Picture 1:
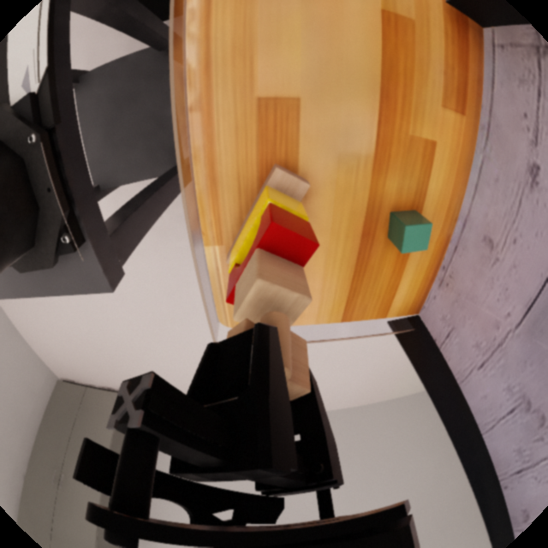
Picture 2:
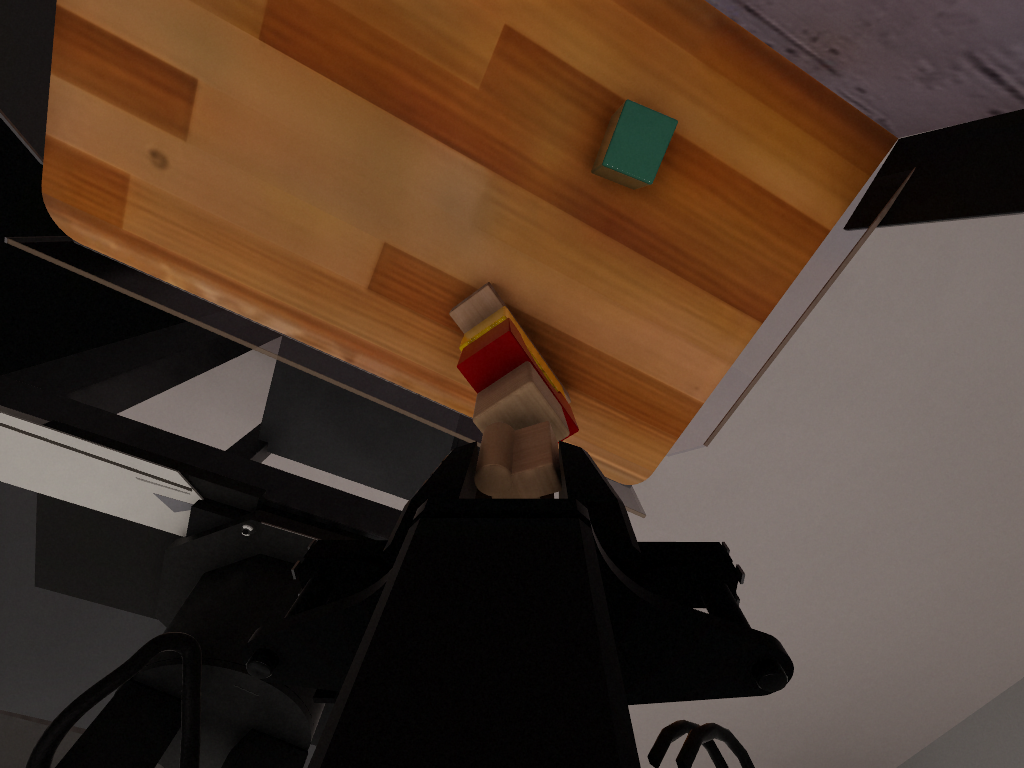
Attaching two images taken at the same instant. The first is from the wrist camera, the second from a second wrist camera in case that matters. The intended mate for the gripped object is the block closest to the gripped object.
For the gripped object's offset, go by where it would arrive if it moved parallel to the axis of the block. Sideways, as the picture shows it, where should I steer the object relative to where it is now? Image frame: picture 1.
Further right
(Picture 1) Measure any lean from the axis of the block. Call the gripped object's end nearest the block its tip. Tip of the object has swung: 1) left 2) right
2
